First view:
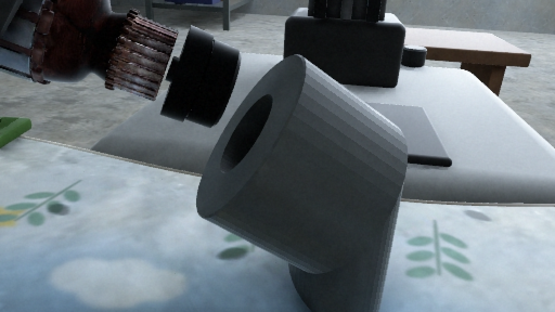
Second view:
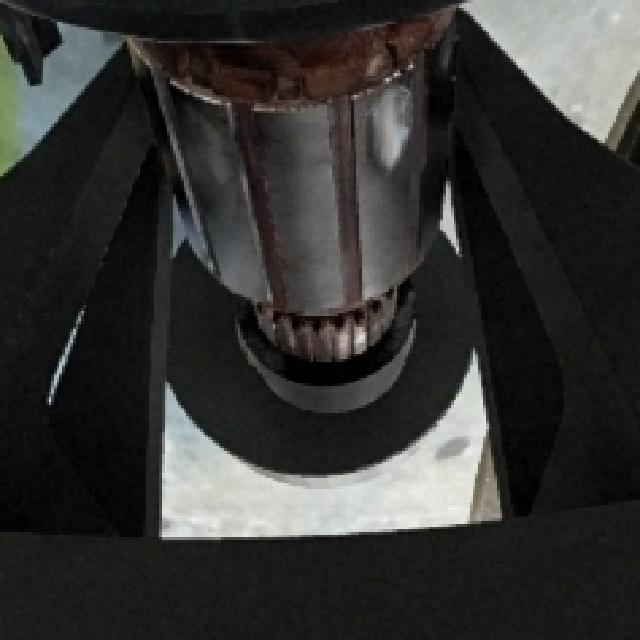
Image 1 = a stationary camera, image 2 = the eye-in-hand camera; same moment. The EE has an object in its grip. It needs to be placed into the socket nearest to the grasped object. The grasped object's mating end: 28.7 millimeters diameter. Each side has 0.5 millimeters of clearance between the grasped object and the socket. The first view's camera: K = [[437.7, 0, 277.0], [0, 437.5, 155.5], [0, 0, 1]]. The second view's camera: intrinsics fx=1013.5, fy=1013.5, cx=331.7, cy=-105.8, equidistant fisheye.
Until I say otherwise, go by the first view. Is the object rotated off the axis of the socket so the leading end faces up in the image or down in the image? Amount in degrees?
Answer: up, 12 deg
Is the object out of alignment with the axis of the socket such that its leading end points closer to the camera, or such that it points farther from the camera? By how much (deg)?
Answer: closer, 3 deg
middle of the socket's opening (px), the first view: [245, 132]
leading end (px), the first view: [227, 90]
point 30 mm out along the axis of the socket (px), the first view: [163, 82]
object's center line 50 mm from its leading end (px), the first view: [62, 27]
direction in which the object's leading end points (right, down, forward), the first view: [0.90, 0.32, 0.29]
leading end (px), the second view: [331, 346]
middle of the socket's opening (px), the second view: [315, 319]
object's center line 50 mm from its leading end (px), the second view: [313, 199]
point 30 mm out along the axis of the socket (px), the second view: [308, 279]
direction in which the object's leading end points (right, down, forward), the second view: [0.05, 0.75, 0.65]
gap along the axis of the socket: 12.4 mm
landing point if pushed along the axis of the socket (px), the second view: [332, 358]
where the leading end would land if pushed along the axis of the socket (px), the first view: [258, 110]
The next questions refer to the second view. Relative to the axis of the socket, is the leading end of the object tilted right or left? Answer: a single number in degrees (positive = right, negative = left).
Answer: 1
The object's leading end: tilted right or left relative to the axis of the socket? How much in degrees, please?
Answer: right, 1 deg
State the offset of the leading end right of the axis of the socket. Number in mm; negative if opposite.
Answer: 3.3
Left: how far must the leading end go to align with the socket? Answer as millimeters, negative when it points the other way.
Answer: 3.3
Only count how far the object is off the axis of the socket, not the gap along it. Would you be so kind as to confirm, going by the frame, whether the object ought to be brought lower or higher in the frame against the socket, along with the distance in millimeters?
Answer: Higher, 7.8 mm
